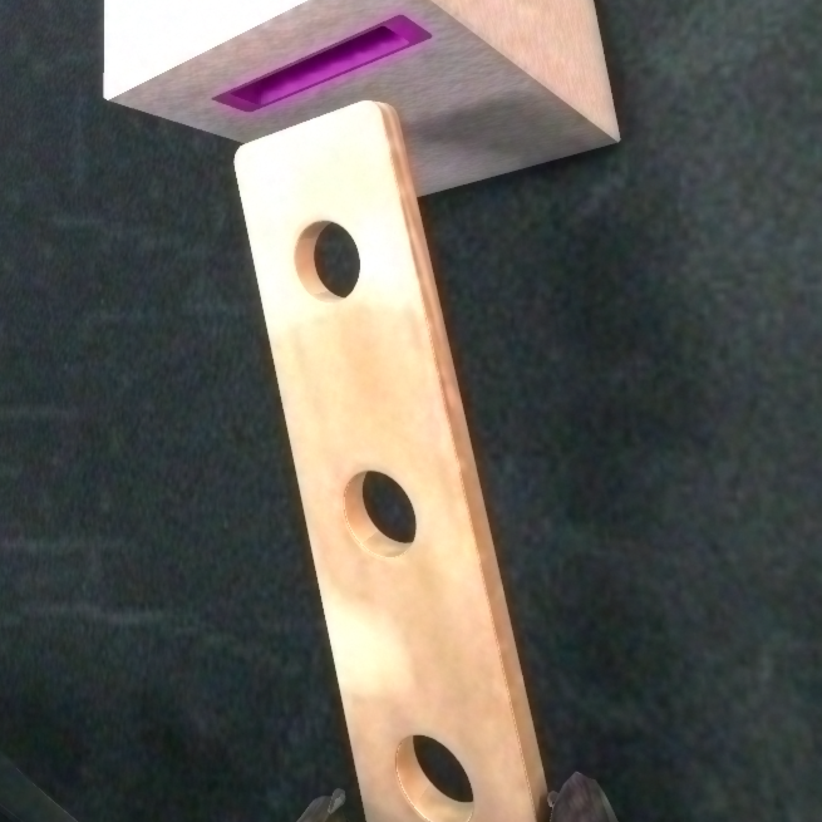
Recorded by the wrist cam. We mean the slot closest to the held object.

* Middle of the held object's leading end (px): (308, 124)
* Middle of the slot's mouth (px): (315, 69)
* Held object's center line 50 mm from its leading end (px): (378, 456)
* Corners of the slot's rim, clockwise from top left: (228, 93), (383, 25), (411, 43), (260, 105)
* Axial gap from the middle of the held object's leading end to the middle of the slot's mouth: 0.89 cm
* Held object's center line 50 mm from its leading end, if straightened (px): (332, 474)
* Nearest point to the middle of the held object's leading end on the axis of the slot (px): (319, 122)
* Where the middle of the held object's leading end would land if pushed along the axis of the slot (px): (304, 70)

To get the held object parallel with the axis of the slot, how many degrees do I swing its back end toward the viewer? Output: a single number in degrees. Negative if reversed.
9

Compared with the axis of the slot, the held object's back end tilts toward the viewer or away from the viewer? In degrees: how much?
Away, 9 degrees

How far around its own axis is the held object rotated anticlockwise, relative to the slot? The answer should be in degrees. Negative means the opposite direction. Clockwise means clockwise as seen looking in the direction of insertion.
0

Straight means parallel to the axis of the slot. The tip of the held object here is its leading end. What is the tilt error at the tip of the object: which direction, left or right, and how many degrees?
Left, 8°

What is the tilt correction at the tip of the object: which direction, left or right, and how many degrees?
Right, 8°
